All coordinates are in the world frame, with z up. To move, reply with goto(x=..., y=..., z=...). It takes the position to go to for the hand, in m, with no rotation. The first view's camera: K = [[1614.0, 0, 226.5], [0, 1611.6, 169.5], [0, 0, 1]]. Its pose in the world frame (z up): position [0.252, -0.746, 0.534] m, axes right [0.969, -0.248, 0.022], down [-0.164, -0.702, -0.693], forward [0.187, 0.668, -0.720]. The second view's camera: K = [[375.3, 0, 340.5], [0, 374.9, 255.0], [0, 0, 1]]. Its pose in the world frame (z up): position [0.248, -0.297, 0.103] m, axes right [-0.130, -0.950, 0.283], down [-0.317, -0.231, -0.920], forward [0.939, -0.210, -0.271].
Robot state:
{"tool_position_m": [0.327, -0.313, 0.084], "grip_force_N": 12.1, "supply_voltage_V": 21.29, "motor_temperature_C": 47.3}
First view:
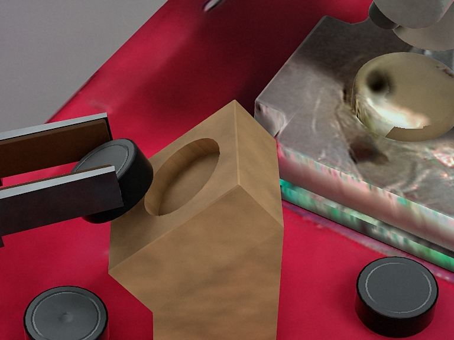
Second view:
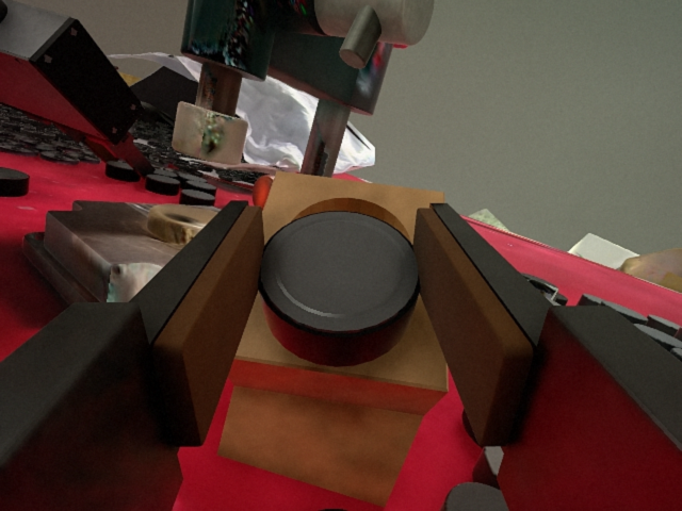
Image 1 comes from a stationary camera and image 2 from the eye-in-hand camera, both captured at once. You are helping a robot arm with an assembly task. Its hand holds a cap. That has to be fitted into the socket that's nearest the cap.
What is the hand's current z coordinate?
0.084

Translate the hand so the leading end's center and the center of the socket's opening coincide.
goto(x=0.352, y=-0.317, z=0.091)

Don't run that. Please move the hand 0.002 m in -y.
goto(x=0.327, y=-0.315, z=0.084)
